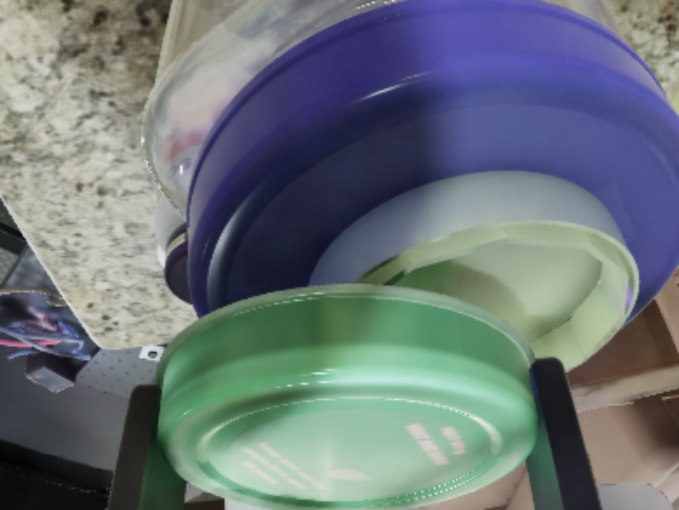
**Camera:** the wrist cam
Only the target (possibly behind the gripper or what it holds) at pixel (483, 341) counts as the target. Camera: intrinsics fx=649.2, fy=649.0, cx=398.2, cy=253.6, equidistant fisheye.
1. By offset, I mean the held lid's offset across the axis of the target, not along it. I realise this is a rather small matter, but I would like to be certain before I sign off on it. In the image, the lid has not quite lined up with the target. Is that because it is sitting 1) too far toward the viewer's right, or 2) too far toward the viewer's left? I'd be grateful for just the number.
2
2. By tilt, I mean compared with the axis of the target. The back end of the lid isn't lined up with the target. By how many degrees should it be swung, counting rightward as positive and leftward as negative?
+6°
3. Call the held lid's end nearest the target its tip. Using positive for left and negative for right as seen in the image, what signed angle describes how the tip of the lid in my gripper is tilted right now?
-6°
